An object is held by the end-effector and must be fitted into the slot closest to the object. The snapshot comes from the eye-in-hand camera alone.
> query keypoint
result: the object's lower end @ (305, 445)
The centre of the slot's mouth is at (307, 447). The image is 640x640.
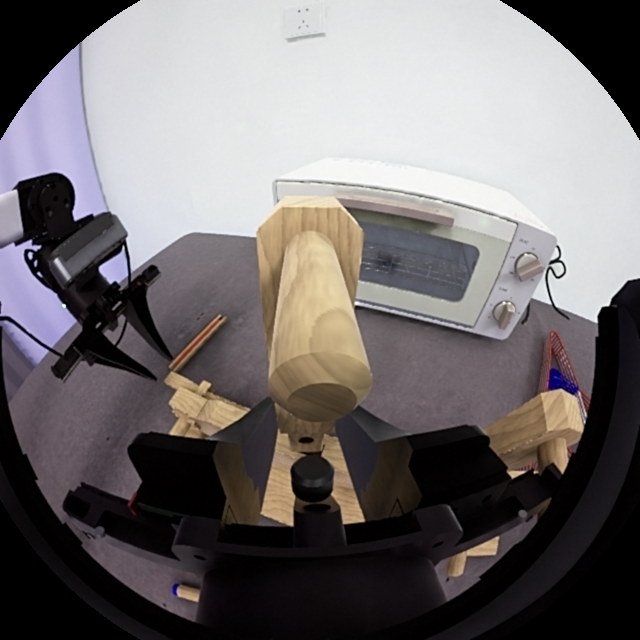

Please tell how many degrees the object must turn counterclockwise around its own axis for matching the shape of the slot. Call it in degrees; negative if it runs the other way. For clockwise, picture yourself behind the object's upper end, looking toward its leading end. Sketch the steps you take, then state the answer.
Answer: Across its leading end, its midline runs from (289, 446) to (321, 445)
Matched to the slot, that would run from (291, 440) to (321, 450)
So it's rolled about 22° counterclockwise
Final answer: -22
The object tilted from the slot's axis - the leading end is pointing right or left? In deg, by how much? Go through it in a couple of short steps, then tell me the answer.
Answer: Leading end at (305, 445)
50 mm back along its center line: (306, 407)
If it were straight, that would be at (300, 417)
The difference has a component of 7.7 px right
At about 1.89 px/mm, that's 7.7 / 1.89 = 4.1 mm
Its upper end leans asin(4.1 / 50) = 5° that way, so its leading end points left
Final answer: left, 5 degrees
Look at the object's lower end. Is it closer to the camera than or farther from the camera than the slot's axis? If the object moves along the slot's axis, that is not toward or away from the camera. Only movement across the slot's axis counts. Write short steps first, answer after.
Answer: Leading end at (305, 445), slot at (307, 447)
Gap along the axis ≈ 12.5 mm
Pushed straight in, it lands at (306, 450)
Its miss has a component of 3.4 px closer to the camera
Scale that way ≈ 1.25 px/mm
Offset = 3.4 / 1.25 = 2.7 mm
Final answer: closer
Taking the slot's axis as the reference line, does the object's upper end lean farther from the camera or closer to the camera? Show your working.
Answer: If it were straight, the object would be seen about 18° from end-on
It's seen about 25° from end-on
Its upper end leans 25 - 18 = 7° farther from the camera, so its leading end points closer to the camera
Final answer: farther
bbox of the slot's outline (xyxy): [289, 436, 324, 458]
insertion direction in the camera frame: [0.01, 0.72, 0.69]
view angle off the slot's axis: 17 degrees
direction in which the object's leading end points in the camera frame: [-0.05, 0.80, 0.60]
